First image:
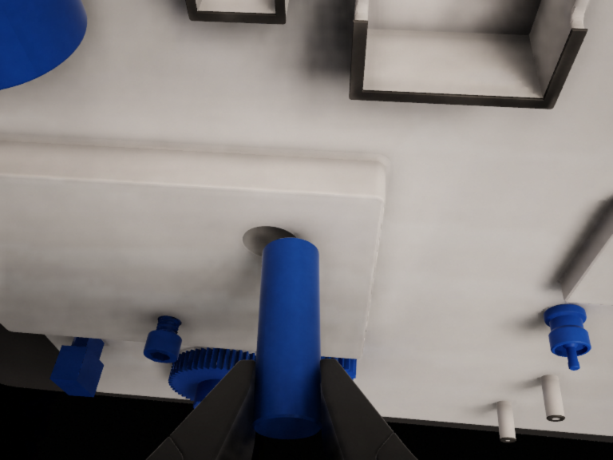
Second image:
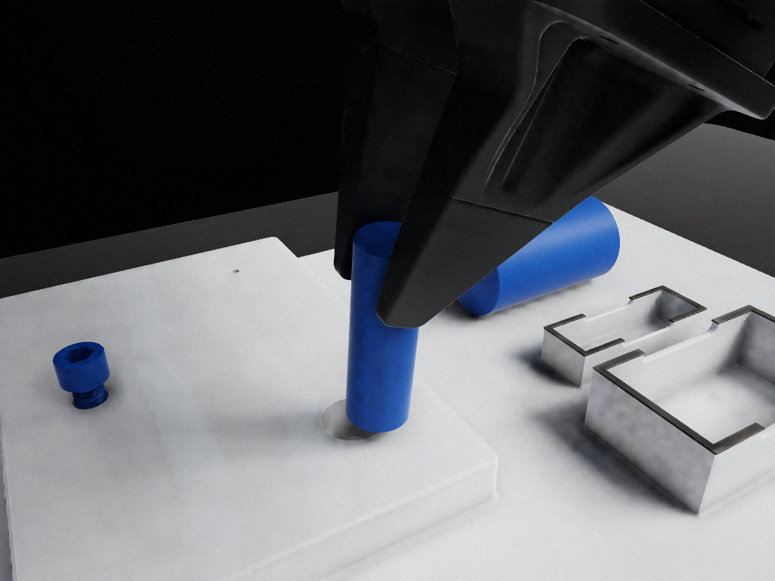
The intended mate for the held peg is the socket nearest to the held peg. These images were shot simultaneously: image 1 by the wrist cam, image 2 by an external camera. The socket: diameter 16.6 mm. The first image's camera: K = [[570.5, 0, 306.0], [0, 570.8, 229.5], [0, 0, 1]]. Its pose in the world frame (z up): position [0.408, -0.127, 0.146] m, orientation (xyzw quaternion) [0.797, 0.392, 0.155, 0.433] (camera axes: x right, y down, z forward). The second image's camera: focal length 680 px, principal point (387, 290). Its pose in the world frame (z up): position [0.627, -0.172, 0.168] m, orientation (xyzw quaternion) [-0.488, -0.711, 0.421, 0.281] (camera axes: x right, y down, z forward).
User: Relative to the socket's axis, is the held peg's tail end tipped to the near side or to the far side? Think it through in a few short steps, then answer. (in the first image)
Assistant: If it were straight, the held peg would be seen about 57° from end-on
It's seen about 55° from end-on
Its tail end leans 57 - 55 = 2° to the near side, so its leading end points to the far side
So: Near side
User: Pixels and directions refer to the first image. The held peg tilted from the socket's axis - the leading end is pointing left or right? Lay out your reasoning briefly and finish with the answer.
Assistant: Leading end at (290, 253)
30 mm back along its center line: (288, 350)
If it were straight, that would be at (278, 352)
The difference has a component of 10.2 px right
At about 3.95 px/mm, that's 10.2 / 3.95 = 2.6 mm
Its tail end leans asin(2.6 / 30) = 5° that way, so its leading end points left
So: Left
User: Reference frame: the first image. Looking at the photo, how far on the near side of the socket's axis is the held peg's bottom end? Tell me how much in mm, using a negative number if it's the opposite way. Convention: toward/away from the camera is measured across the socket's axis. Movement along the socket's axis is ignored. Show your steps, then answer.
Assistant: The first image: leading end at (290, 253), socket at (270, 243)
The second image: leading end at (377, 411), socket at (352, 417)
Let g be the gap along the axis, d the offset away from the first image's camera, and s the offset to the right in the first image
s ≈ 6.1 mm
In the first image it looks 1.9 mm out along the axis: 0.83 g + 0.55 d - 0.01 s = 1.9
In the second image it looks 6.2 mm across the axis (right is positive): -0.95 d + 0.3 s = 6.2
Solving: g = 5.4 mm, d = -4.6 mm
So: 4.6
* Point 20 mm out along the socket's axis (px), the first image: (261, 303)
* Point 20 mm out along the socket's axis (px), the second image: (349, 354)
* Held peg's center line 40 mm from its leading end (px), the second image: (388, 276)
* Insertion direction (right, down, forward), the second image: [0.01, 0.87, 0.49]
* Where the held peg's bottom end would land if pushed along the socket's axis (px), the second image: (377, 427)
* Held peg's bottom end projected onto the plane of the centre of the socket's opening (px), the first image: (292, 237)
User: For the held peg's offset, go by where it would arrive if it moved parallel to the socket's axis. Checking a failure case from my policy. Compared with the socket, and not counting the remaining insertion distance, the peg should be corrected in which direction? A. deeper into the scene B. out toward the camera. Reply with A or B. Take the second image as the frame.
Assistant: A
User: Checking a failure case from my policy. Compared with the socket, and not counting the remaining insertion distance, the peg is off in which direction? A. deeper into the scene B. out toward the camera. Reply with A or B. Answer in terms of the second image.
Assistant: B
